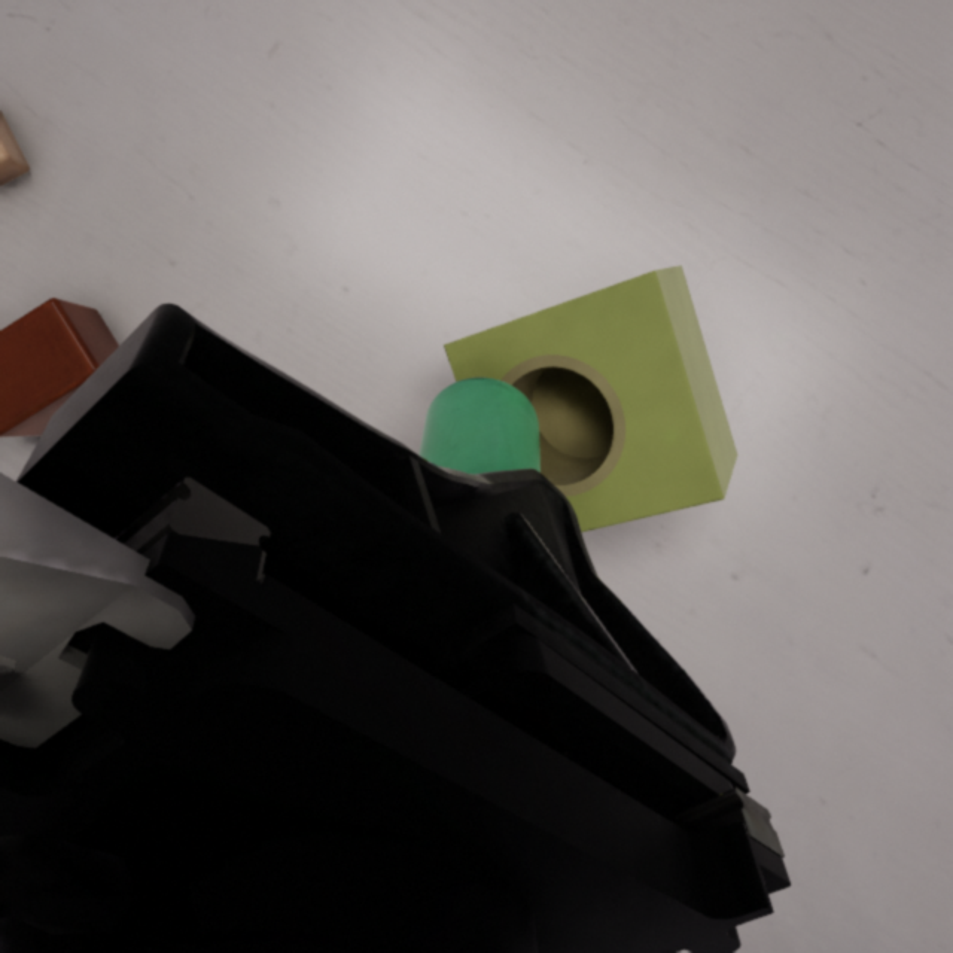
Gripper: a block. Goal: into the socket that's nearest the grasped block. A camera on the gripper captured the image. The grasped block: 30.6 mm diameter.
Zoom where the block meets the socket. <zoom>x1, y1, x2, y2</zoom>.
<zoom>290, 220, 670, 600</zoom>
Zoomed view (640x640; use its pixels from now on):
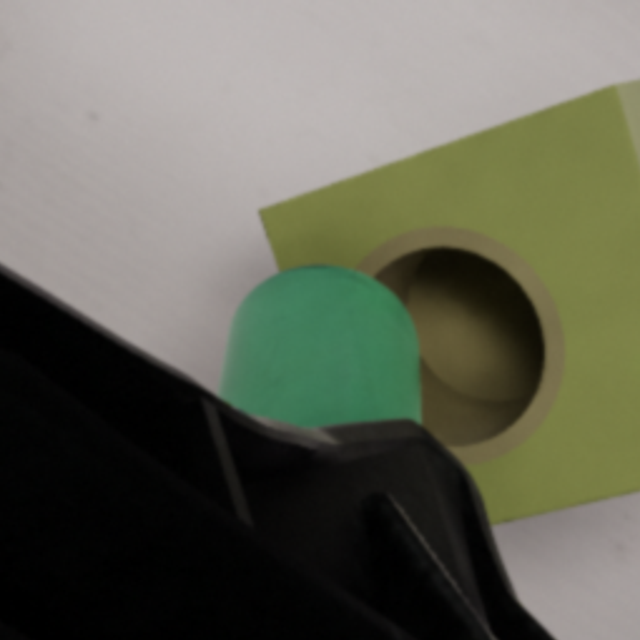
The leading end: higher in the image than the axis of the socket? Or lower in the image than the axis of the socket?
higher
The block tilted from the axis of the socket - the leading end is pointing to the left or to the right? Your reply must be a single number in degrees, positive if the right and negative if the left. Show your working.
Leading end at (323,345)
20 mm back along its center line: (317,416)
If it were straight, that would be at (276,372)
The difference has a component of 36.8 px to the right
At about 6.43 px/mm, that's 36.8 / 6.43 = 5.7 mm
Its back end leans asin(5.7 / 20) = 17° that way, so its leading end points to the left
Answer: -17
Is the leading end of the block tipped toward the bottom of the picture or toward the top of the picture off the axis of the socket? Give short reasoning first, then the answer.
Leading end at (323,345)
20 mm back along its center line: (317,416)
If it were straight, that would be at (276,372)
The difference has a component of 43.9 px toward the bottom of the picture
At about 6.66 px/mm, that's 43.9 / 6.66 = 6.6 mm
Its back end leans asin(6.6 / 20) = 19° that way, so its leading end points toward the top of the picture
Answer: up
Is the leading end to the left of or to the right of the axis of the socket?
left
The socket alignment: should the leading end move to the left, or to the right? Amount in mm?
right, 16.1 mm
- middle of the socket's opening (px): (444,348)
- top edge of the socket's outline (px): (447,246)
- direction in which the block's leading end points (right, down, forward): [0.04, -0.57, 0.82]
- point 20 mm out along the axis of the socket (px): (409,374)
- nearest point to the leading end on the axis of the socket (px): (421,366)
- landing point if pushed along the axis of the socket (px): (351,329)
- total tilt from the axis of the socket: 26°
